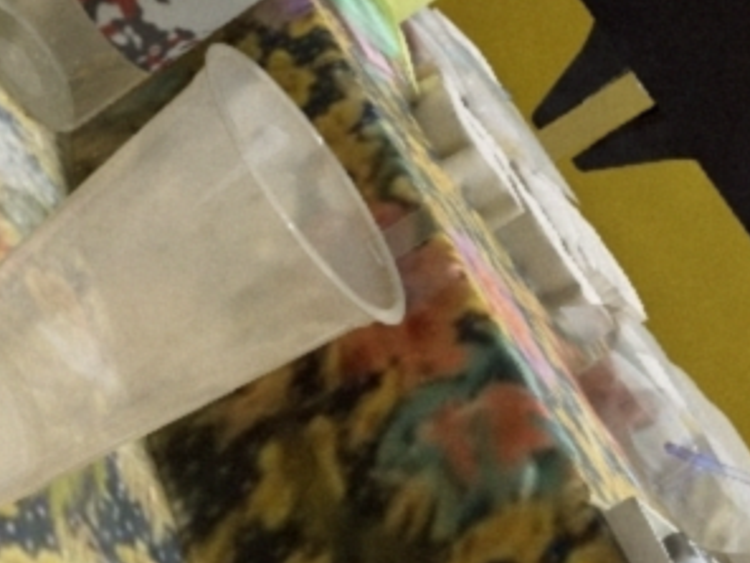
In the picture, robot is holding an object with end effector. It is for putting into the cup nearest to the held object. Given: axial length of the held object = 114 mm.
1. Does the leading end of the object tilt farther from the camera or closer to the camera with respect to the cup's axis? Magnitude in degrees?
Farther, 25°
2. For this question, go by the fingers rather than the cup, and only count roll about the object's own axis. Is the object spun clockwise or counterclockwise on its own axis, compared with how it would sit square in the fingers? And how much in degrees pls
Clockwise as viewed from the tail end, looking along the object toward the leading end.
Can't tell exactly from this view: probably between 10° clockwise and 31° counterclockwise. I'd look again from closer, or from another side.
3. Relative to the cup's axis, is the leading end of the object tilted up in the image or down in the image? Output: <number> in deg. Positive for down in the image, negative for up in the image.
-1
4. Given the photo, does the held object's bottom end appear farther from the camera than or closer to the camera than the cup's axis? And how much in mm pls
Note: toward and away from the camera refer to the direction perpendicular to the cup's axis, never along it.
Unclear from this view: somewhere between 7 mm closer and 5 mm farther. A closer look or another angle would help.
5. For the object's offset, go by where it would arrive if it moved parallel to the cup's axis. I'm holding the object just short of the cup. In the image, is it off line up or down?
down
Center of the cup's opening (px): [310, 175]
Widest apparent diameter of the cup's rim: 305 px
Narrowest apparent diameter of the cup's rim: 69 px
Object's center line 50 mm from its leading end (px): [524, 159]
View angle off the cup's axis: 77°
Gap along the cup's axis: 3 mm
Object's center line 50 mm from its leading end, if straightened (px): [540, 139]
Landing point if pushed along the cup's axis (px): [366, 259]
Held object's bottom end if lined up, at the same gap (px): [318, 169]
